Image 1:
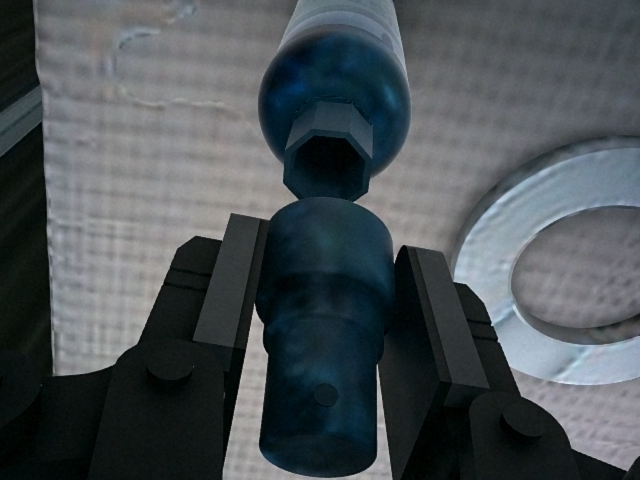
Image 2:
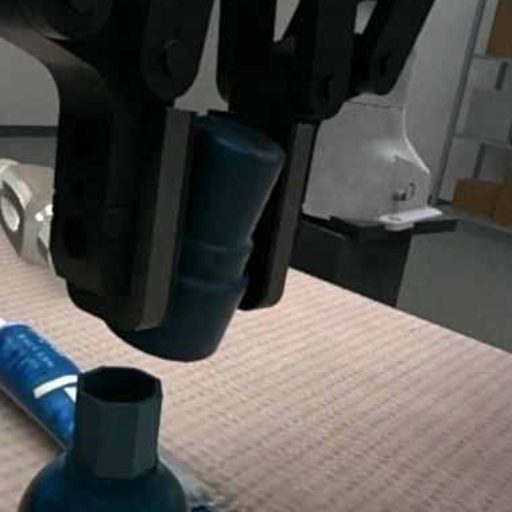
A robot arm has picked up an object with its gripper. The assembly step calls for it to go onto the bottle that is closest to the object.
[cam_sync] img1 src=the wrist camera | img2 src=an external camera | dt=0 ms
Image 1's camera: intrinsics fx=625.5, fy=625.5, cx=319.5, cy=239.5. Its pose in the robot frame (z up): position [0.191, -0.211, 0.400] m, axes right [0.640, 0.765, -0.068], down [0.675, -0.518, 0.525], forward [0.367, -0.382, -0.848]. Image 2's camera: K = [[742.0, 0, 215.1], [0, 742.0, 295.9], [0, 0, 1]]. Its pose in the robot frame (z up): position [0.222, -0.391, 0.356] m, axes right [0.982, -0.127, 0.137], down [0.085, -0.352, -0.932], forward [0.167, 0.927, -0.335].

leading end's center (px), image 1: x=328, y=241
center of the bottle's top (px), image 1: x=326, y=172
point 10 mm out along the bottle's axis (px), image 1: x=323, y=195
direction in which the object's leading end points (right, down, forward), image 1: [0.07, -0.73, 0.68]
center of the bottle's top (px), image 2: x=120, y=384
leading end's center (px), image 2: x=159, y=326
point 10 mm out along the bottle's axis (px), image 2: x=124, y=341
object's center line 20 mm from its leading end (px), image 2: x=192, y=240
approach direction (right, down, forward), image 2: [-0.14, 0.93, 0.33]
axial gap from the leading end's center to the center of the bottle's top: 0.0152 m
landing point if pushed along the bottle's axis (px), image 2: x=151, y=394
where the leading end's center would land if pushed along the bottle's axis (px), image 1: x=332, y=203

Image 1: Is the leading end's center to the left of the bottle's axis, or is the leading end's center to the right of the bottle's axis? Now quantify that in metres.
right, 0.0020 m

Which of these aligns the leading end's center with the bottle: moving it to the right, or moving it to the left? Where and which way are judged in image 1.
left

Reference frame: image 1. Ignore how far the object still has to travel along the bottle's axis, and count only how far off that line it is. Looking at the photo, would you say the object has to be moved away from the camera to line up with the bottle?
No

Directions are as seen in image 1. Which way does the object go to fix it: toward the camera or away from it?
Toward the camera, 7.0 mm.

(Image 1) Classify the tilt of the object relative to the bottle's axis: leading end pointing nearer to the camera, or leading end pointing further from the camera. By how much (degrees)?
nearer, 15 degrees

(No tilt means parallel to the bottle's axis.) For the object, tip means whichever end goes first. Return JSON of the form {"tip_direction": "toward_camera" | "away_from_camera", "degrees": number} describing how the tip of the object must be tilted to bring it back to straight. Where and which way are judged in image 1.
{"tip_direction": "away_from_camera", "degrees": 15}

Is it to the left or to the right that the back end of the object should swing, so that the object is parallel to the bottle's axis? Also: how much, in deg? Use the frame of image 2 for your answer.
left, 12 degrees

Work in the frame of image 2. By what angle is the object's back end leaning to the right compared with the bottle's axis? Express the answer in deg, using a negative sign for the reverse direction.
+12

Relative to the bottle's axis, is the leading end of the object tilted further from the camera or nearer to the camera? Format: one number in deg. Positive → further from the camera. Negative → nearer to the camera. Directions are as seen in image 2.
+9

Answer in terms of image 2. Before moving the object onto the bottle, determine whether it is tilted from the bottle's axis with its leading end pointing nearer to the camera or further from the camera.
further
